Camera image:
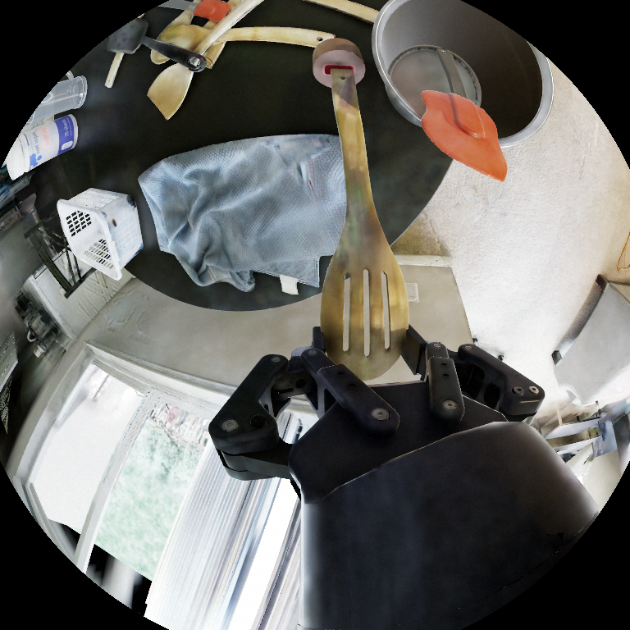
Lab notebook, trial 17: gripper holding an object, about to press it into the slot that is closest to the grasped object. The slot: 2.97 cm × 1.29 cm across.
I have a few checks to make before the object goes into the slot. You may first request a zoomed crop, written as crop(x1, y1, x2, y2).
crop(290, 40, 390, 140)
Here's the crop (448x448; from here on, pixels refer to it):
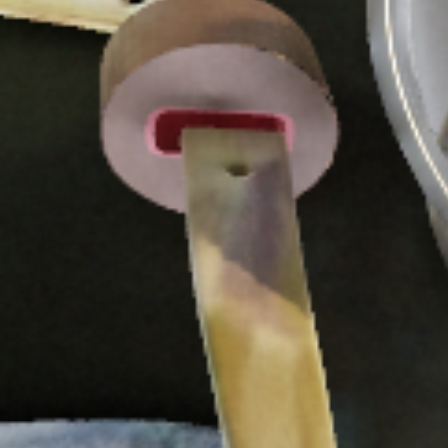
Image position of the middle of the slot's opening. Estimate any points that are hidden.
(219, 133)
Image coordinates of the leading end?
(233, 136)
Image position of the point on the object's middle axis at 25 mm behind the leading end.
(242, 189)
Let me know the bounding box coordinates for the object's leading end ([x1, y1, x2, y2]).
[180, 124, 285, 148]
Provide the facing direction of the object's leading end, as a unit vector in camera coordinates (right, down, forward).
[-0.02, -1.00, -0.01]
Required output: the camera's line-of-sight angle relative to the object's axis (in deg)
32.2
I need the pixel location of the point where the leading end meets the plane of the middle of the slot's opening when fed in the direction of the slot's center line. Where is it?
(232, 132)
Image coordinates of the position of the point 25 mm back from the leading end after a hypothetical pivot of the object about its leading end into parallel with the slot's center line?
(240, 183)
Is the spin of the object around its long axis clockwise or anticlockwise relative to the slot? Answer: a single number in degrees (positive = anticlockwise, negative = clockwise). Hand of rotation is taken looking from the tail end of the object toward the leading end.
-0.2
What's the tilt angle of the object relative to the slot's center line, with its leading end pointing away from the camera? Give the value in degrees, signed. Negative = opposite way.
-4.1
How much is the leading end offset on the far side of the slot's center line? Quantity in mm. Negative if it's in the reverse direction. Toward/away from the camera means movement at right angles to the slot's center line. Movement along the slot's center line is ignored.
-0.1
